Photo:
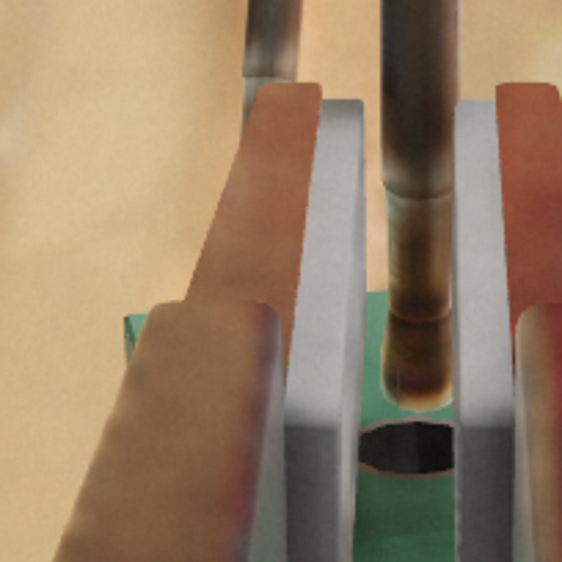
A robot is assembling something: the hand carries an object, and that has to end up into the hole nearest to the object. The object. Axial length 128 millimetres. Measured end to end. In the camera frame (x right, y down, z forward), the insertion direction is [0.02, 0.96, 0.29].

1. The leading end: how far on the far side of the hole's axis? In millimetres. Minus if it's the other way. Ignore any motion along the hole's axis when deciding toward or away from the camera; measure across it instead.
2.0

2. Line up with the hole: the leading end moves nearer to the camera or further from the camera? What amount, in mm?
2.0 mm nearer

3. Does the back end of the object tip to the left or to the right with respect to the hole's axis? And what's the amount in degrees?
1° right

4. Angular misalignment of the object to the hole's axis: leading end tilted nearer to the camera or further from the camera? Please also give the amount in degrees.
14° further
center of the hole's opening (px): [414, 447]
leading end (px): [420, 388]
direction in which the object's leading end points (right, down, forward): [0.02, 0.85, 0.52]
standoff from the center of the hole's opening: 4.0 mm
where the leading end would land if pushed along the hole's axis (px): [420, 436]
